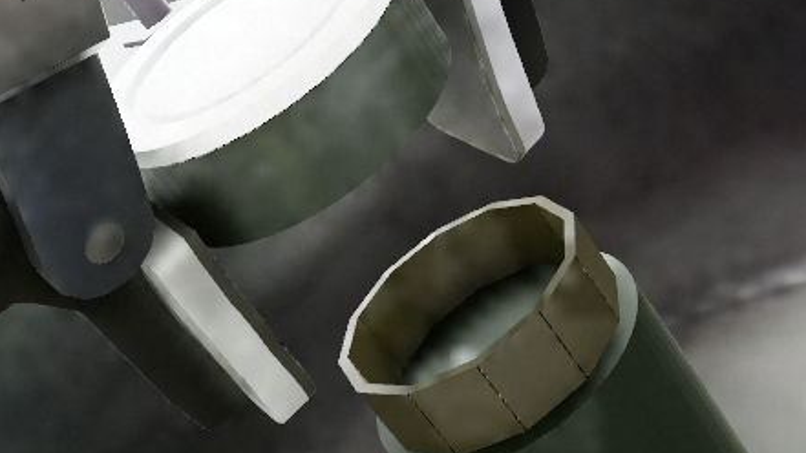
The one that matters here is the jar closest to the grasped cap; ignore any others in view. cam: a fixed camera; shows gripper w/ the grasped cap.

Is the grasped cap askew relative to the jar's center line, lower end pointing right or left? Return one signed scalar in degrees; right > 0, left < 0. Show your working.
Lower end at [306, 127]
10 mm back along its center line: [259, 64]
If it were straight, that would be at [256, 62]
The difference has a component of 1.7 px right
At about 8.55 px/mm, that's 1.7 / 8.55 = 0.2 mm
Its rear end leans asin(0.2 / 10) = 1° that way, so its lower end points left
Answer: -1
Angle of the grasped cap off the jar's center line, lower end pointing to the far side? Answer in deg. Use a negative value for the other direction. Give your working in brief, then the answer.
Lower end at [306, 127]
10 mm back along its center line: [259, 64]
If it were straight, that would be at [256, 62]
The difference has a component of 2.4 px to the near side
At about 1.78 px/mm, that's 2.4 / 1.78 = 1.3 mm
Its rear end leans asin(1.3 / 10) = 7° that way, so its lower end points to the far side
Answer: +7
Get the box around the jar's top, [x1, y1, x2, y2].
[339, 195, 575, 395]
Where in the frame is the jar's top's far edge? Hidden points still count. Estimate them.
[416, 242]
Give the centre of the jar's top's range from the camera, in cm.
13.8 cm
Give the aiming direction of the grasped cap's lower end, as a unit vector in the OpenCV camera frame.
[0.52, 0.72, 0.47]
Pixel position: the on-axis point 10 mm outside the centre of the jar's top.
[410, 232]
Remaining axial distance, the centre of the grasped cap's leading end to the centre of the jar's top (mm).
28.8 mm
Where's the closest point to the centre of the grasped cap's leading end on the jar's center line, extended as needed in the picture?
[322, 118]
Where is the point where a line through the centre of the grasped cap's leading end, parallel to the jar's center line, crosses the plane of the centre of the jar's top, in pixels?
[437, 295]
